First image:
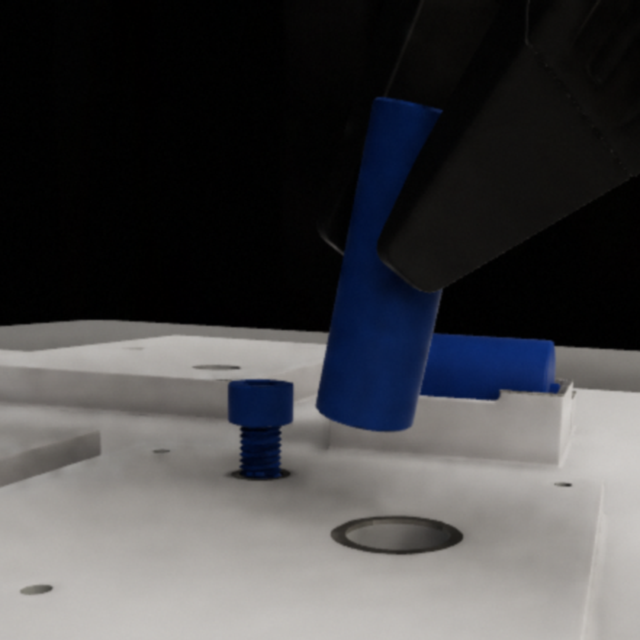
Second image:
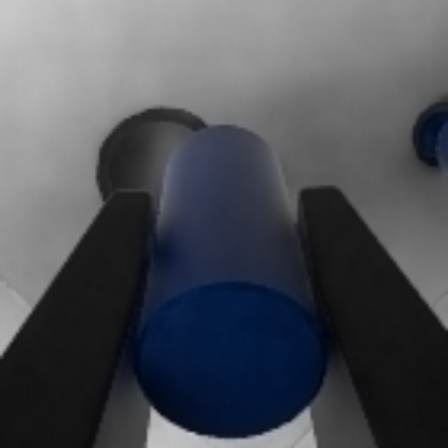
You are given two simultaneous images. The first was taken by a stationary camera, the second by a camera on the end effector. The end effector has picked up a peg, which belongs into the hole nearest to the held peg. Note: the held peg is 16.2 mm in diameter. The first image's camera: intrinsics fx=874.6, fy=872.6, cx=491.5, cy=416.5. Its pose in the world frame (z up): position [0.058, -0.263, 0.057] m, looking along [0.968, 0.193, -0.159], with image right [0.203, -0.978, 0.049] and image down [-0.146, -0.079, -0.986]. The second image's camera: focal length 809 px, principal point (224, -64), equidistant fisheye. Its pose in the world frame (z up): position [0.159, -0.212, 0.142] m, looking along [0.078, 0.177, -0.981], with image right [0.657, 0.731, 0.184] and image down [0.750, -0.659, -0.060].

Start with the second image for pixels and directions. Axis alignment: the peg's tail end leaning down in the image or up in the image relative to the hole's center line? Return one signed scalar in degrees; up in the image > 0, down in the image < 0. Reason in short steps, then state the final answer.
Leading end at (223, 178)
30 mm back along its center line: (227, 271)
If it were straight, that would be at (276, 244)
The difference has a component of 25.8 px down in the image
At about 8.85 px/mm, that's 25.8 / 8.85 = 2.9 mm
Its tail end leans asin(2.9 / 30) = 6° that way, so its leading end points up in the image
Answer: -6
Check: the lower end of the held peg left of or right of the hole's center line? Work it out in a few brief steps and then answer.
Leading end at (223, 178), hole at (161, 172)
Gap along the axis ≈ 18.6 mm
Pushed straight in, it lands at (202, 152)
Its miss has a component of 40.8 px right
Scale that way ≈ 6.16 px/mm
Offset = 40.8 / 6.16 = 6.6 mm
Answer: Right
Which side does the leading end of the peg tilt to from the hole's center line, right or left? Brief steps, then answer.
Leading end at (223, 178)
30 mm back along its center line: (227, 271)
If it were straight, that would be at (276, 244)
The difference has a component of 48.1 px left
At about 9.43 px/mm, that's 48.1 / 9.43 = 5.1 mm
Its tail end leans asin(5.1 / 30) = 10° that way, so its leading end points right
Answer: Right
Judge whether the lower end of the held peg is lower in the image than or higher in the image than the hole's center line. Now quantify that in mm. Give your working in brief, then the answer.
Leading end at (223, 178), hole at (161, 172)
Gap along the axis ≈ 18.6 mm
Pushed straight in, it lands at (202, 152)
Its miss has a component of 19.4 px up in the image
Scale that way ≈ 5.98 px/mm
Offset = 19.4 / 5.98 = 3.2 mm
Answer: Higher, 3.2 mm
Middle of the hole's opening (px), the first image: (398, 533)
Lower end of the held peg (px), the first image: (364, 416)
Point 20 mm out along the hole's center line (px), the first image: (402, 413)
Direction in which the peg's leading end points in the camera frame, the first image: [-0.23, 0.95, 0.23]
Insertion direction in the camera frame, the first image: [-0.05, 0.99, 0.16]
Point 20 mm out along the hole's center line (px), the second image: (177, 205)
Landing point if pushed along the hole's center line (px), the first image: (361, 525)
